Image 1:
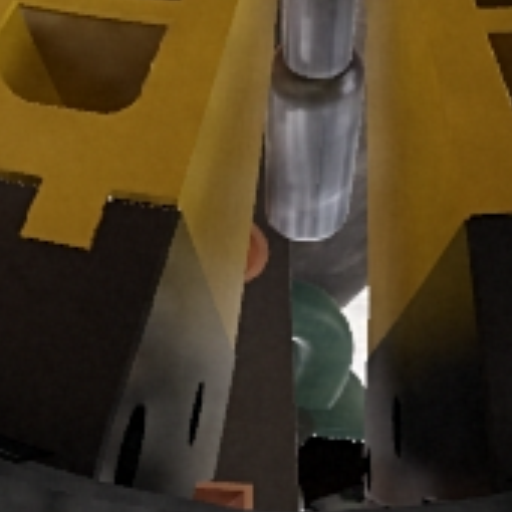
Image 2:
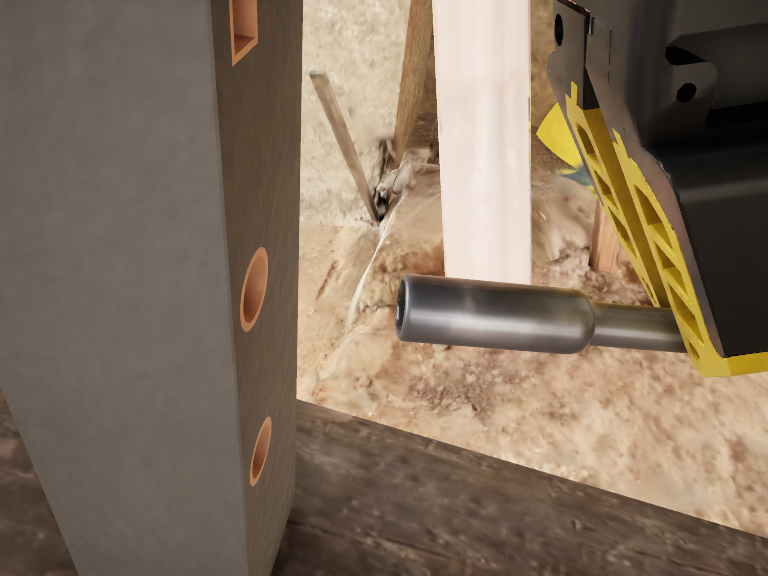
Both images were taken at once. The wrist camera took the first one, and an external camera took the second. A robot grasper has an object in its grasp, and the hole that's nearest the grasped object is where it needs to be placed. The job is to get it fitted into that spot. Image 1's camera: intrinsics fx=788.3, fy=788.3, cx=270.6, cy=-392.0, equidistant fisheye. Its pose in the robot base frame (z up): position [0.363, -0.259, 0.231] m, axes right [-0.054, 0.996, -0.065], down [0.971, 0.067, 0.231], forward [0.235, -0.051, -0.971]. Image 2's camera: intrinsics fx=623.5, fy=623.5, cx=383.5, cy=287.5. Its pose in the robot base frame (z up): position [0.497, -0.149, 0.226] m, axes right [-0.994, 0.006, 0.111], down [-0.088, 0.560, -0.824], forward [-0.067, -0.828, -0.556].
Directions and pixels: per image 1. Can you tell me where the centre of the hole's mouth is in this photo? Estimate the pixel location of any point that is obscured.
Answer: [220, 247]
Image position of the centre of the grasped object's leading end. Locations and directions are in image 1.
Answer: [306, 211]
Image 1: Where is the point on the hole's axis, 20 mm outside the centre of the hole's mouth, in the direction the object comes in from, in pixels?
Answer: [238, 200]
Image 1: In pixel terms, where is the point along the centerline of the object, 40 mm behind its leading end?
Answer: [312, 54]
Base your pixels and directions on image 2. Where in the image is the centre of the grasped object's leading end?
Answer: [399, 307]
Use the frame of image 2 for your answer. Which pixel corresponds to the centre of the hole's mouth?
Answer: [254, 289]
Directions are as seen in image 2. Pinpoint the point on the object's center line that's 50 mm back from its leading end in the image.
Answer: [630, 323]
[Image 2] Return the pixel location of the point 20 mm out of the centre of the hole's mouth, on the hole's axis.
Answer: [340, 304]
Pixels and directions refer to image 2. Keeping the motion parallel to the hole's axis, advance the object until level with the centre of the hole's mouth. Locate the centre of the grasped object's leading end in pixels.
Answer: [239, 278]
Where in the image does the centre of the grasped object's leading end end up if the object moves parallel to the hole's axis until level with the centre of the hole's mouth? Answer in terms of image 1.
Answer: [265, 291]
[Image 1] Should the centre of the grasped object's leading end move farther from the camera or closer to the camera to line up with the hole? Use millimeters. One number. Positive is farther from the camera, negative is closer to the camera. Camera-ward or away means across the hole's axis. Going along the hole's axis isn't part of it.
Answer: 6.6
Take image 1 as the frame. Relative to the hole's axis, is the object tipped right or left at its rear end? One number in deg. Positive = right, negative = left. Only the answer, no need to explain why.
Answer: -12
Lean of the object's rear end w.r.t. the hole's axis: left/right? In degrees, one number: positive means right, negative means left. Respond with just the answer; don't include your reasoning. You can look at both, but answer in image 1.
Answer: -12
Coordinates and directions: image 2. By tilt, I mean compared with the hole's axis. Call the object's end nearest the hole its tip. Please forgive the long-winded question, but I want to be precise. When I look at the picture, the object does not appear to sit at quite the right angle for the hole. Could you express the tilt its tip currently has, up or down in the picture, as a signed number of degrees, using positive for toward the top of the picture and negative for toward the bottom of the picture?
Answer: -6°
